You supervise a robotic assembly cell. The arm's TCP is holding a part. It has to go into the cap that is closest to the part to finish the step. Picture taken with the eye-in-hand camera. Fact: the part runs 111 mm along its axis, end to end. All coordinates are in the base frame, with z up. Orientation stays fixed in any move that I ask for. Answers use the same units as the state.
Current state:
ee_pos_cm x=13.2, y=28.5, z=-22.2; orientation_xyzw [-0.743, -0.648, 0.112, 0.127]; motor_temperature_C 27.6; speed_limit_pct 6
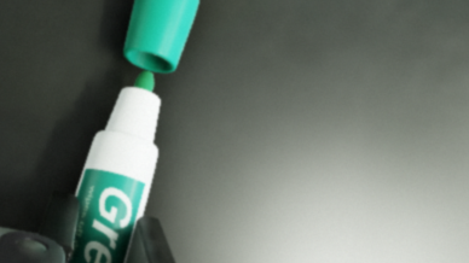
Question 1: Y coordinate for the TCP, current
28.5 cm
